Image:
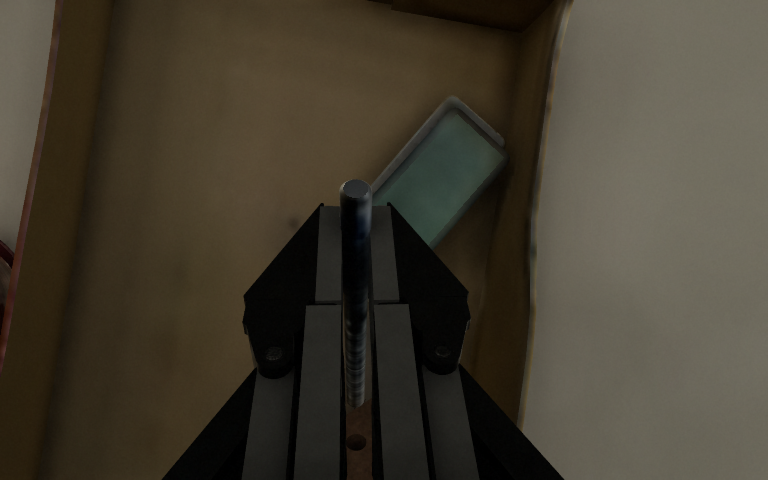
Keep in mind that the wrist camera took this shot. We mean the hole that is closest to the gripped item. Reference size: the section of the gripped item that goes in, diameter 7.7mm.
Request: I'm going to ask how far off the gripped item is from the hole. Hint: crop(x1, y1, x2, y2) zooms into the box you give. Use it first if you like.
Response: crop(270, 310, 440, 480)
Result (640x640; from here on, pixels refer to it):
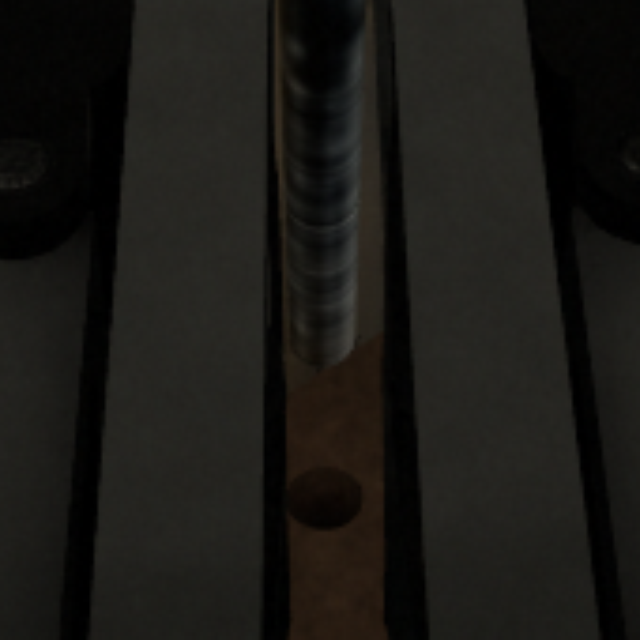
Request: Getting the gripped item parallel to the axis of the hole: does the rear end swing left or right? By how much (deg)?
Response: 0°
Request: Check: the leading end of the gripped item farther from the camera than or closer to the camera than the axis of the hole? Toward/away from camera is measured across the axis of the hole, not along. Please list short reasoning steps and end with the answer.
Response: Leading end at (321, 338), hole at (324, 498)
Gap along the axis ≈ 13.4 mm
Pushed straight in, it lands at (321, 417)
Its miss has a component of 80.0 px farther from the camera
Scale that way ≈ 6.94 px/mm
Offset = 80.0 / 6.94 = 11.5 mm
So: Farther
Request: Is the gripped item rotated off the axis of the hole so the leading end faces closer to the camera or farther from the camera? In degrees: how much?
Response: Farther, 21°
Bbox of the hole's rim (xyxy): [286, 467, 362, 529]
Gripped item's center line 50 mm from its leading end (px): (322, 140)
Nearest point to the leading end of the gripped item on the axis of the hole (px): (324, 417)
